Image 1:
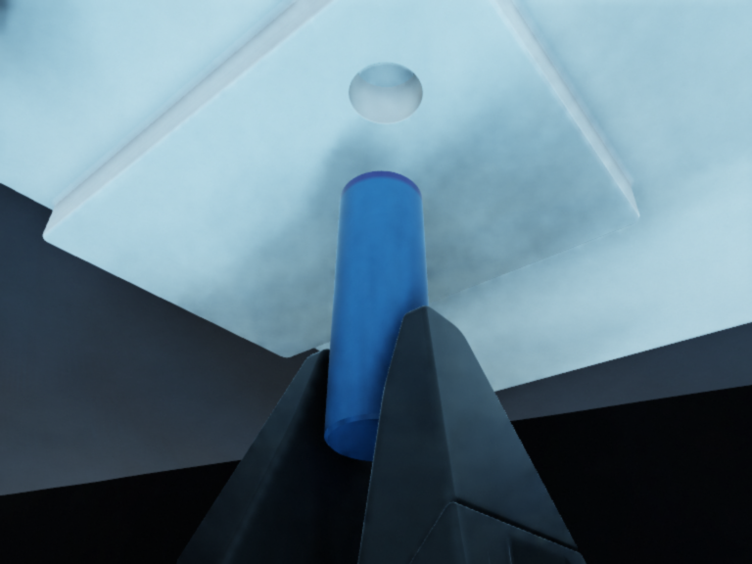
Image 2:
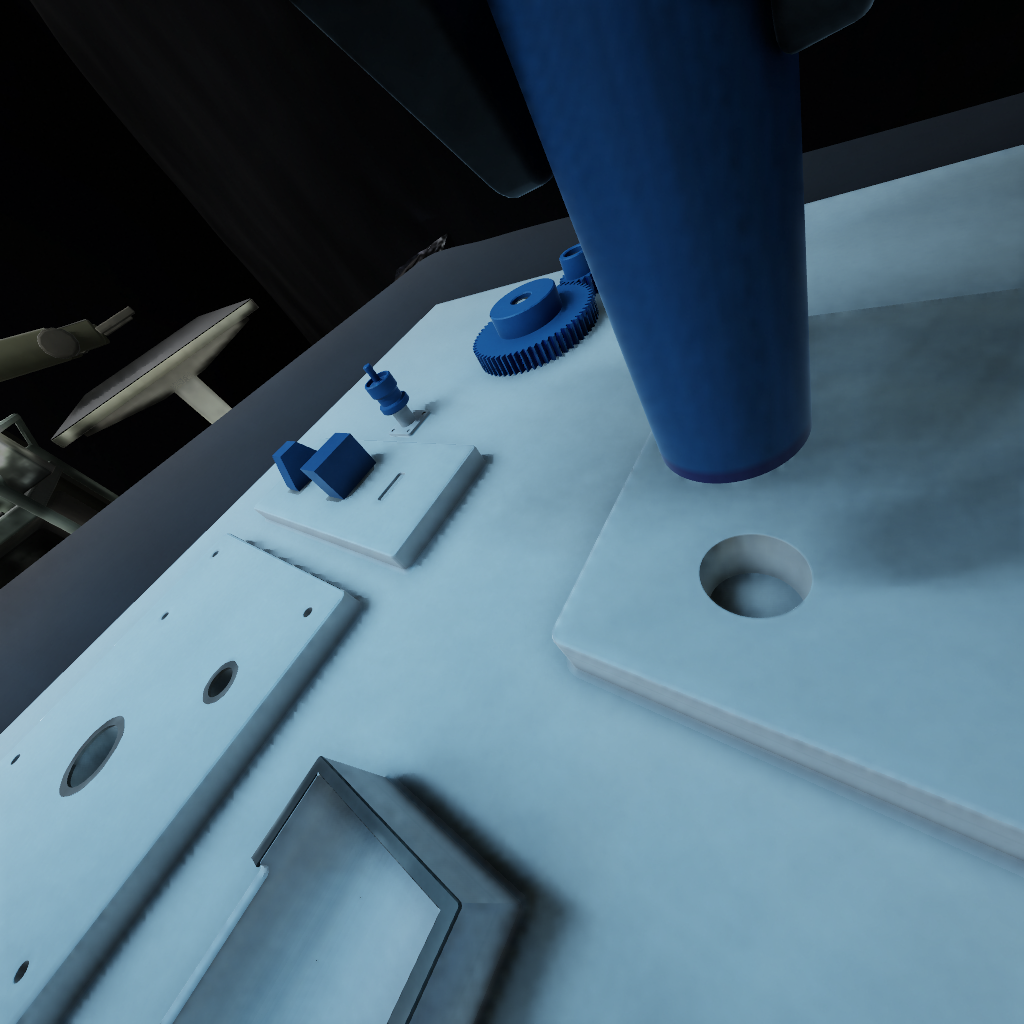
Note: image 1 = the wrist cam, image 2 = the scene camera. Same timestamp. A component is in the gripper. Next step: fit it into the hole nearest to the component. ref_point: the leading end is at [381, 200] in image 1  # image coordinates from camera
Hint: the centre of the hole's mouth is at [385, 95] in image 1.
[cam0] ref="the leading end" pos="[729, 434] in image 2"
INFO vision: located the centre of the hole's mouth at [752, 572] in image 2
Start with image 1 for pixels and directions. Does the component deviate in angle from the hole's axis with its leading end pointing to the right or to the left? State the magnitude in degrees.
Left, 1°

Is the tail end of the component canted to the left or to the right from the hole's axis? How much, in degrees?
Right, 1°

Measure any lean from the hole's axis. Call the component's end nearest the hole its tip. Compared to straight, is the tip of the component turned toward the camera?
No

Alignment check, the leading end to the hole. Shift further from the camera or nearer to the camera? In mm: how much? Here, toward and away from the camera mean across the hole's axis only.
Further, 2.0 mm

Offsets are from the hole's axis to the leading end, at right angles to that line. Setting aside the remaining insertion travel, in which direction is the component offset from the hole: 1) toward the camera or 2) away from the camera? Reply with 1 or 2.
1

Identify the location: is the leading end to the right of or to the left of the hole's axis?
Left

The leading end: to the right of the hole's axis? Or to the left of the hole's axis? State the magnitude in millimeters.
Left, 0.6 mm
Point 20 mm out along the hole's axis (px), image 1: [384, 157]
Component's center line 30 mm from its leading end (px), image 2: [667, 145]
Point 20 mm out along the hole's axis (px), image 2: [746, 498]
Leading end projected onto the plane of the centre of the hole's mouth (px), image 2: [744, 580]
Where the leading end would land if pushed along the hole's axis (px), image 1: [383, 87]
